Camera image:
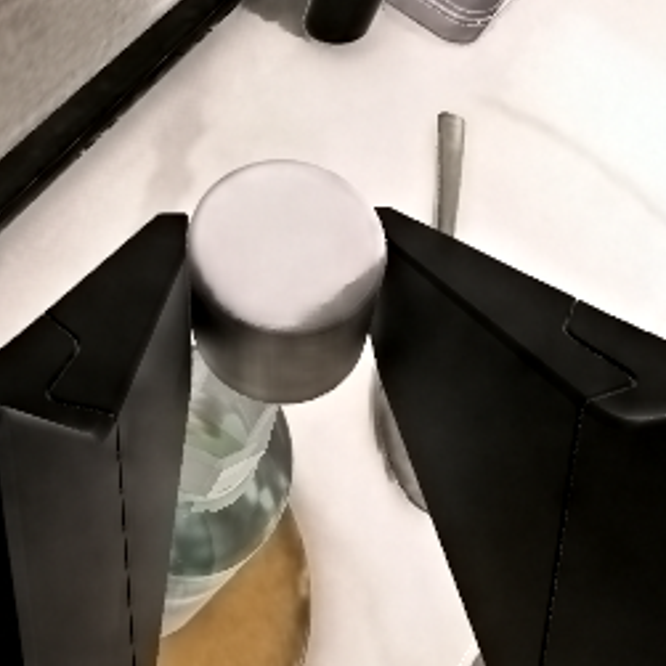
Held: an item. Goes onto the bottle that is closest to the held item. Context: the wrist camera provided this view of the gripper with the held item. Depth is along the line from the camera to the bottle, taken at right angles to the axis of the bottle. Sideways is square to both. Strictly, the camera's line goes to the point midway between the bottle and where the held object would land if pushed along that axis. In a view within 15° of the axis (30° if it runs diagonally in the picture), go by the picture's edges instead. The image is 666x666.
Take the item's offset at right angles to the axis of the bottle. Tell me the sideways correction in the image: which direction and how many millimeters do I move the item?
Left, 1.8 mm
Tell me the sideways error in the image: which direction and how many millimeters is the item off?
Right, 1.8 mm
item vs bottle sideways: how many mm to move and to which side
1.8 mm, left
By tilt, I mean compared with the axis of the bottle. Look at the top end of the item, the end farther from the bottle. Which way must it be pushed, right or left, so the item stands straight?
Right
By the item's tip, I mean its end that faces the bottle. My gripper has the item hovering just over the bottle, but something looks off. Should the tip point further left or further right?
Further left.
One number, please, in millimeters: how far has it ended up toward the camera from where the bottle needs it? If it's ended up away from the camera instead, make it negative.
-7.2 mm
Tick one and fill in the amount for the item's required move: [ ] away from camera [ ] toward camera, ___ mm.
Toward camera, 7.2 mm
